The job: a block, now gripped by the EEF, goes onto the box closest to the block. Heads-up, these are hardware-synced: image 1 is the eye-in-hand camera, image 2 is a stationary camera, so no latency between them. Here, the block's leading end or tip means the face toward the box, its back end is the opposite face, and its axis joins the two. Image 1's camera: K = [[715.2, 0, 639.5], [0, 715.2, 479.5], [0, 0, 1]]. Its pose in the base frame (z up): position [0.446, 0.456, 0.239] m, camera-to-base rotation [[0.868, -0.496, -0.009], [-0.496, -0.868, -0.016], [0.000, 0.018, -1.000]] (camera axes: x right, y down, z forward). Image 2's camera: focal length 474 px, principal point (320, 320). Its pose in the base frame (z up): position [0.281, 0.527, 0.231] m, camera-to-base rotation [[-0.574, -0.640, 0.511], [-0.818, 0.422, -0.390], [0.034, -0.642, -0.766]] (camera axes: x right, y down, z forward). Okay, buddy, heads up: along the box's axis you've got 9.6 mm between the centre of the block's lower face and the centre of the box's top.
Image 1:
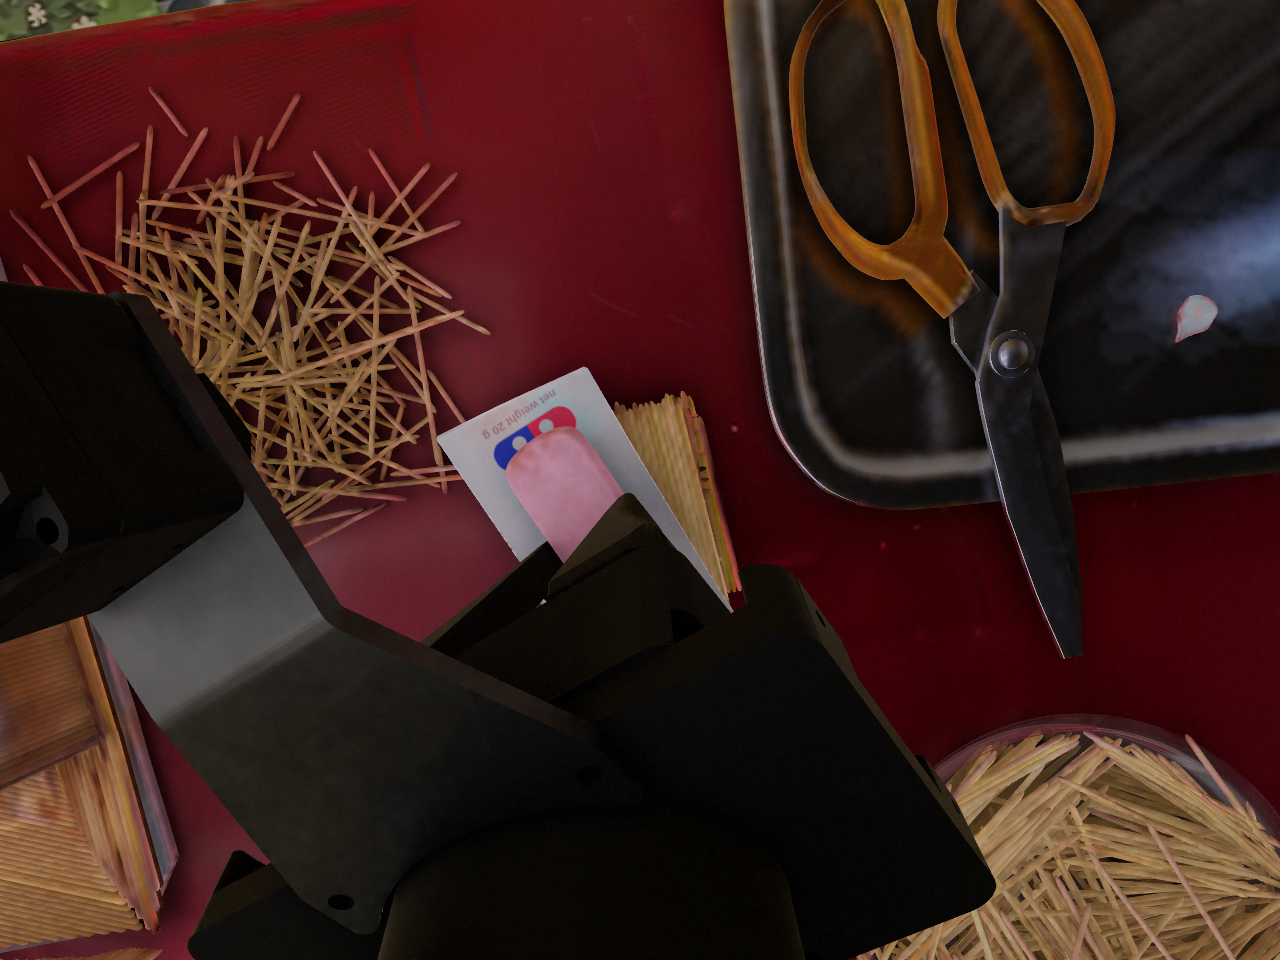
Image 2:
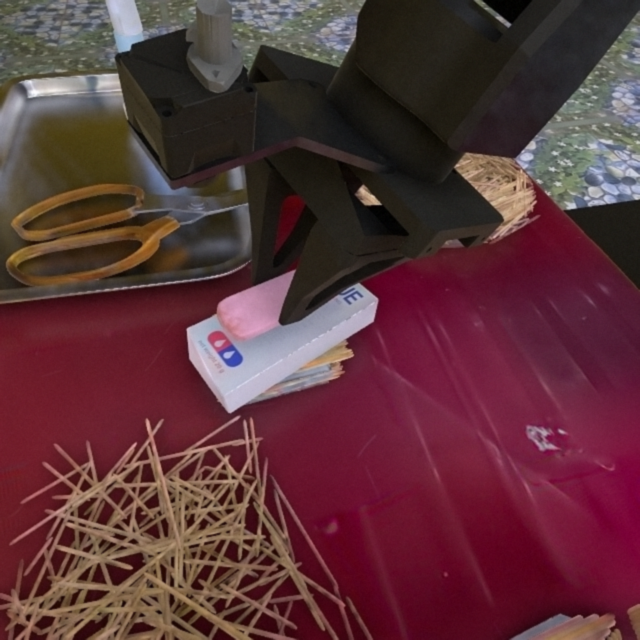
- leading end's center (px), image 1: (605, 538)
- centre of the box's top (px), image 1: (604, 542)
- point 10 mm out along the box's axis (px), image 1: (602, 546)
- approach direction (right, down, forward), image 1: [0.00, -0.02, 1.00]
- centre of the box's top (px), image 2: (281, 316)
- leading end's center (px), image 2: (277, 303)
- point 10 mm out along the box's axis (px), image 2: (281, 304)
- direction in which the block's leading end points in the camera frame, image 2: [-0.28, 0.53, 0.80]
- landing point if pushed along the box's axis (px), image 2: (277, 315)
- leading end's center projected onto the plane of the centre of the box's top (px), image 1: (606, 535)
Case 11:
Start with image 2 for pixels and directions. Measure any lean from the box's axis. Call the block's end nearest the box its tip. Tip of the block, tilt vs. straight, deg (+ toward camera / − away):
-7°
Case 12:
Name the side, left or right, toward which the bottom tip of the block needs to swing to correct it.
right
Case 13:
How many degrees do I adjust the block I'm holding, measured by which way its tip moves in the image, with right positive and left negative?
14°
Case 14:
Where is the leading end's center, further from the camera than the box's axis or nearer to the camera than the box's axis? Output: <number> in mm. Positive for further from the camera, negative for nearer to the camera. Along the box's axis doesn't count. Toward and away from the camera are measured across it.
+0.6
